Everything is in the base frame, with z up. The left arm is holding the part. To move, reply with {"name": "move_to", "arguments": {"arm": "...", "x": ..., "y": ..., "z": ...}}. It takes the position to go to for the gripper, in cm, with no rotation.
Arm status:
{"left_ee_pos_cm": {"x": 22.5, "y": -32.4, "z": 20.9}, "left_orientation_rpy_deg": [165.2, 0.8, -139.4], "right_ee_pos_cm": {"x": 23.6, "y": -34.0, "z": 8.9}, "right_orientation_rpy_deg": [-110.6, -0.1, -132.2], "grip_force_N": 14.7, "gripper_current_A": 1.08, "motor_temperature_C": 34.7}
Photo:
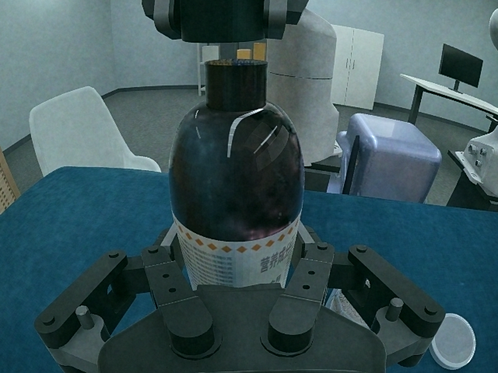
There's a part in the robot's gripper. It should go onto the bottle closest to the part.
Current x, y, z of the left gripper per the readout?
{"x": 22.5, "y": -32.4, "z": 20.9}
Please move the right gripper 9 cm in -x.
{"name": "move_to", "arguments": {"arm": "right", "x": 14.6, "y": -34.0, "z": 8.9}}
